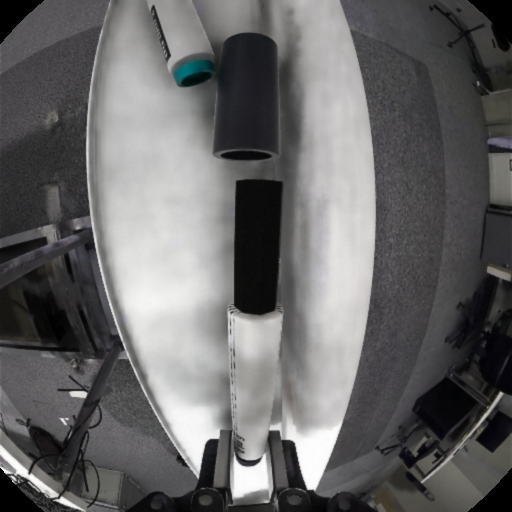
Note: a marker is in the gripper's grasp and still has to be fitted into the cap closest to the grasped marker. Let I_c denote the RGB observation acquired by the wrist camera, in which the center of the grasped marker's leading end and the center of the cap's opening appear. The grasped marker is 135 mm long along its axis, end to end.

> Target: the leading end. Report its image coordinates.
[260, 181]
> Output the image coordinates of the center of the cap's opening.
[246, 154]
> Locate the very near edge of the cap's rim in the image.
[245, 149]
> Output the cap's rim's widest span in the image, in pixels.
52 px
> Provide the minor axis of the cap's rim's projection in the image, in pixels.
10 px
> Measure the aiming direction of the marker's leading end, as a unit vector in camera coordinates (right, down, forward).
[0.03, -0.97, -0.23]
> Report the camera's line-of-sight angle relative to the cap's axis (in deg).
78.6°
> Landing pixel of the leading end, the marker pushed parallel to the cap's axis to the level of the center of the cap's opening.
[260, 153]
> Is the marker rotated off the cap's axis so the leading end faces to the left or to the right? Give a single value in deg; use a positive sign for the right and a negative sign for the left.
0.8
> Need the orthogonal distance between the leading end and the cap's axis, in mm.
5 mm
